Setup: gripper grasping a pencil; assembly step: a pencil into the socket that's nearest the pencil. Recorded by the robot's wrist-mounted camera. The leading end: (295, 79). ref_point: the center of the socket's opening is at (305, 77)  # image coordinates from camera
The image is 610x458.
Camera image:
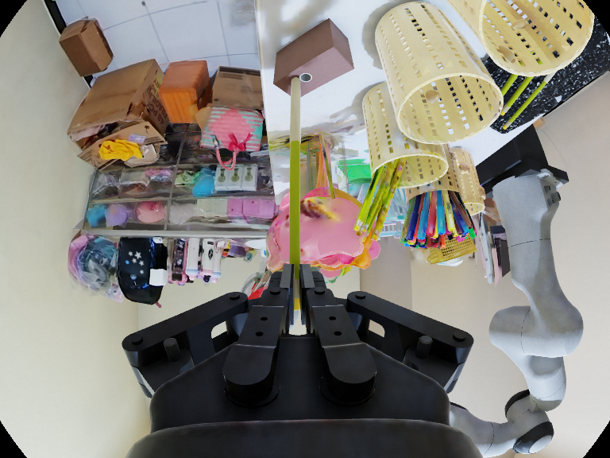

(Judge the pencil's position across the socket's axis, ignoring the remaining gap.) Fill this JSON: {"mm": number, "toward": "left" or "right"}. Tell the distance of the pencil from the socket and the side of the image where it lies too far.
{"mm": 8.1, "toward": "left"}

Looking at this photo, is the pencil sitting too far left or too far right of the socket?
It's sitting too far left.

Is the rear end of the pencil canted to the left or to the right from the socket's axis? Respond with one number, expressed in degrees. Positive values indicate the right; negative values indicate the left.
0

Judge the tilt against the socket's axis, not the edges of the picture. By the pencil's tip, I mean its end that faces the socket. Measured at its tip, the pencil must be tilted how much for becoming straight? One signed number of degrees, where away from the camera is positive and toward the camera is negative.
+4°

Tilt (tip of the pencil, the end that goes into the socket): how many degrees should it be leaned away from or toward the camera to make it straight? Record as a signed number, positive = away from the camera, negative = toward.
4°
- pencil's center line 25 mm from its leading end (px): (295, 101)
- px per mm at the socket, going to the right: 1.2
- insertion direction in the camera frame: [-0.01, -0.97, 0.23]
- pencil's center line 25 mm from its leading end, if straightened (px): (295, 100)
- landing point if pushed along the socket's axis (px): (296, 77)
